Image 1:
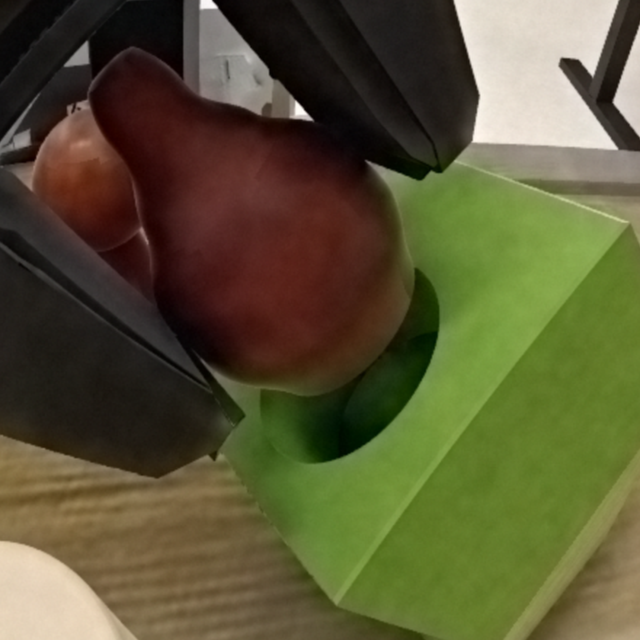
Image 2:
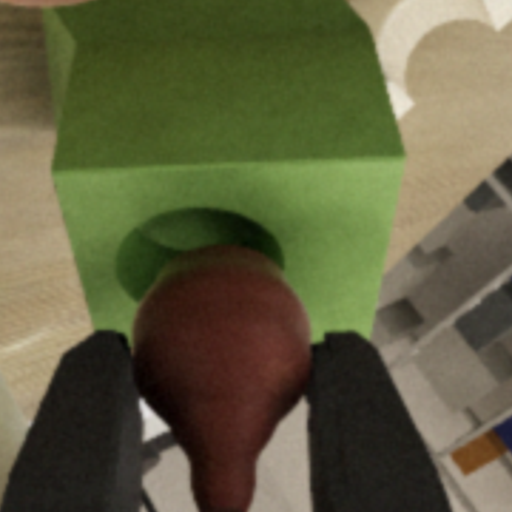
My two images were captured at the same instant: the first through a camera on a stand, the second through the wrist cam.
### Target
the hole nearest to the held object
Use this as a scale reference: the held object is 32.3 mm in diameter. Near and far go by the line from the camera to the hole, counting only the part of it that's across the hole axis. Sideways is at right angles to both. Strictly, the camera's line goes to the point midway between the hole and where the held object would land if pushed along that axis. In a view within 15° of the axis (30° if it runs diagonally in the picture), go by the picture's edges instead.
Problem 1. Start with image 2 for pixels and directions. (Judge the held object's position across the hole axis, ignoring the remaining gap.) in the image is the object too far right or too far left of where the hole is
too far right
